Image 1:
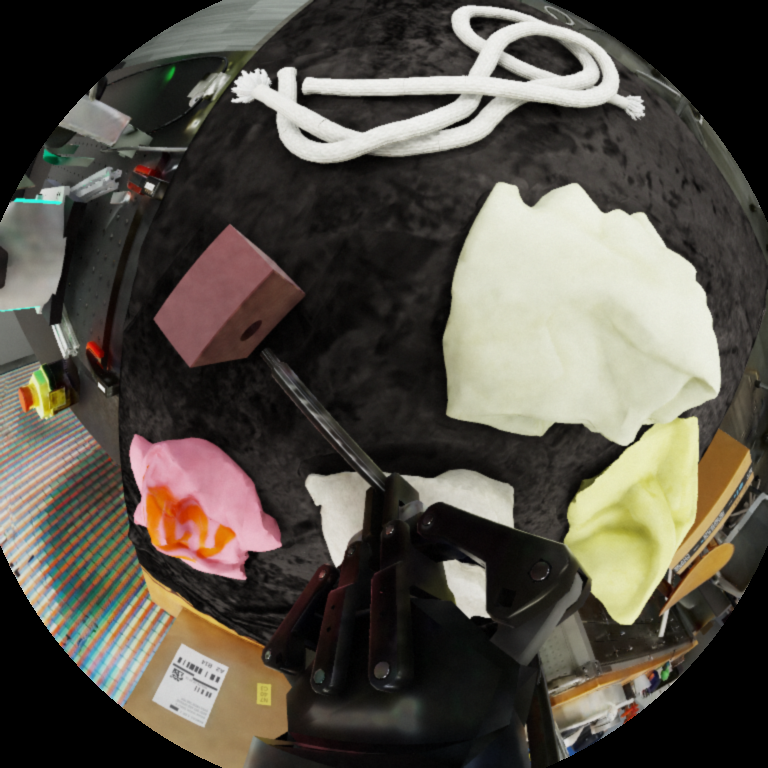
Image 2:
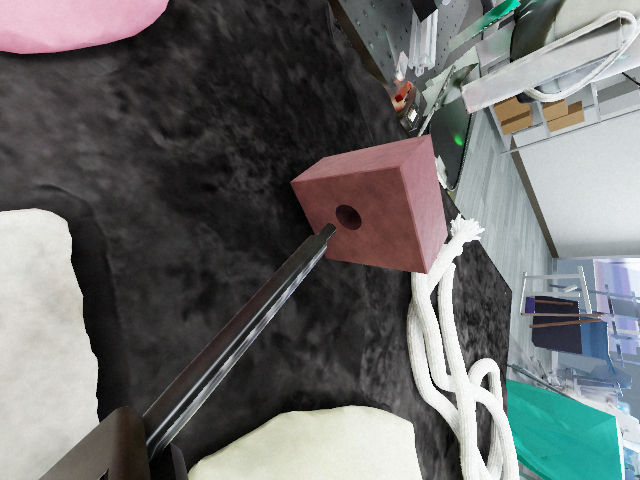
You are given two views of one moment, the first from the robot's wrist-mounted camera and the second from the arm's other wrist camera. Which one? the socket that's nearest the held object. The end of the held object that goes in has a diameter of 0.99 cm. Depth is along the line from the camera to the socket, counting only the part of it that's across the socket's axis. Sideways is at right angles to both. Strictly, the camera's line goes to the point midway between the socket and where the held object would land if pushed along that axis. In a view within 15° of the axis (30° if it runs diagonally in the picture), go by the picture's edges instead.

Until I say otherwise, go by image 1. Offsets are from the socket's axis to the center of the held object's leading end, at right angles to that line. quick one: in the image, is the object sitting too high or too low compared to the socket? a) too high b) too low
b

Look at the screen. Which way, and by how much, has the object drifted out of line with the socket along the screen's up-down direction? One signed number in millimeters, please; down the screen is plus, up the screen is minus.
+2.1 mm
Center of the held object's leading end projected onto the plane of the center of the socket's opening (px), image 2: (345, 213)
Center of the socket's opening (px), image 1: (251, 330)
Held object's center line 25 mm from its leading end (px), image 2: (302, 260)
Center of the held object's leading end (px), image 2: (331, 228)

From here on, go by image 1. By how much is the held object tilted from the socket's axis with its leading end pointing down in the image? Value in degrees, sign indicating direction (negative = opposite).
-4

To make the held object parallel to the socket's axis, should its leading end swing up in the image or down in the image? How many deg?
4 deg down
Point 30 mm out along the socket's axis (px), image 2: (313, 254)
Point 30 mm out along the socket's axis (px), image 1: (288, 371)
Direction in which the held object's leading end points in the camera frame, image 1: [-0.66, -0.75, -0.03]
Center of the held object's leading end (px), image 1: (264, 351)

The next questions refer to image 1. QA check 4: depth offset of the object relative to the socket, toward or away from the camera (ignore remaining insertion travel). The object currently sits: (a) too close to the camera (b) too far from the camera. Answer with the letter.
b

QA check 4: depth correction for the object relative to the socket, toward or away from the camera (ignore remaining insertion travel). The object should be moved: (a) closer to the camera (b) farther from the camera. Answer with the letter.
a
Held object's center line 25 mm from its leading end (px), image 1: (293, 386)
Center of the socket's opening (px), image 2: (348, 217)

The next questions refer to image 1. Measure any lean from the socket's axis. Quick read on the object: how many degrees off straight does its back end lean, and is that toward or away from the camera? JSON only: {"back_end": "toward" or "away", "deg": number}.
{"back_end": "toward", "deg": 6}

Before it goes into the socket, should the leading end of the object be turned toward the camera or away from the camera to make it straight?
toward
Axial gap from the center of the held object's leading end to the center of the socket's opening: 13.1 mm
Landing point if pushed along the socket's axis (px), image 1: (248, 334)

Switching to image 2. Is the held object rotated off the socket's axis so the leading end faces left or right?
Left

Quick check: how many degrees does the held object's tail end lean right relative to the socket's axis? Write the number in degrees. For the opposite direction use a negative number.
+2
